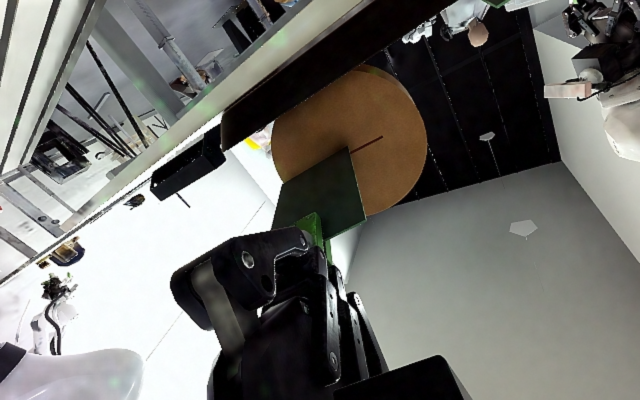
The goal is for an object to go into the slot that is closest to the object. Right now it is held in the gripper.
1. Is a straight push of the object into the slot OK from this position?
Not yet. Tilt the object's tail end 9 deg to the left and 3 deg further from the camera, pivoting on its leading end. Shift the object 0.0267 m to the right and 0.0191 m nearer to the camera. Then slide it straight in.
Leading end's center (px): (313, 166)
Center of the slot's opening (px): (345, 155)
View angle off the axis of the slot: 24 deg
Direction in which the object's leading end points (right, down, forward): [0.00, -0.54, 0.84]
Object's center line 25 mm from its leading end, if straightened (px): (308, 177)
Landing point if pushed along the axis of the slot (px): (314, 163)
